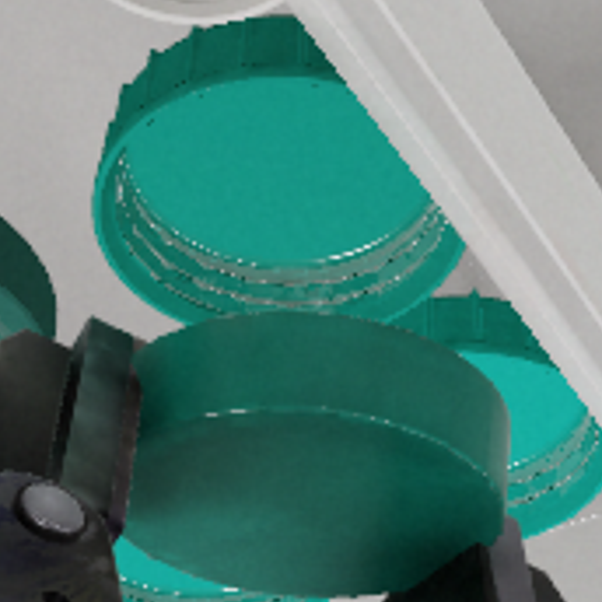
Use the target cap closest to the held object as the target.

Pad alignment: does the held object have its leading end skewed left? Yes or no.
yes
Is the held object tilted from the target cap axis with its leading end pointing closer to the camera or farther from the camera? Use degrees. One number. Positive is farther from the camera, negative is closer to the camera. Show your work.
Leading end at [306, 424]
10 mm back along its center line: [299, 511]
If it were straight, that would be at [304, 504]
The difference has a component of 8.2 px farther from the camera
At about 5.85 px/mm, that's 8.2 / 5.85 = 1.4 mm
Its tail end leans asin(1.4 / 10) = 8° that way, so its leading end points closer to the camera
So: -8
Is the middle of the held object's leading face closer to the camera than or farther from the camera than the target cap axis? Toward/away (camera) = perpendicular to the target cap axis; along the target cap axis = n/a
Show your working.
Leading end at [306, 424], target cap at [281, 224]
Gap along the axis ≈ 23.4 mm
Pushed straight on, it lands at [310, 257]
Its miss has a component of 31.8 px farther from the camera
Scale that way ≈ 6.49 px/mm
Offset = 31.8 / 6.49 = 4.9 mm
So: farther
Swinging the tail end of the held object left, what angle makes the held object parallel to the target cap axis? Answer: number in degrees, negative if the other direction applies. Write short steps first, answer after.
Leading end at [306, 424]
10 mm back along its center line: [299, 511]
If it were straight, that would be at [304, 504]
The difference has a component of 5.0 px left
At about 10.13 px/mm, that's 5.0 / 10.13 = 0.5 mm
Its tail end leans asin(0.5 / 10) = 3° that way, so its leading end points right
So: -3
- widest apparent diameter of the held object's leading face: 406 px
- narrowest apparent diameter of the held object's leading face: 207 px
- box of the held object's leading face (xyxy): [105, 310, 509, 517]
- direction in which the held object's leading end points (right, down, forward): [0.09, -0.88, 0.46]
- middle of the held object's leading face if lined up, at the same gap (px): [275, 393]
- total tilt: 9 deg
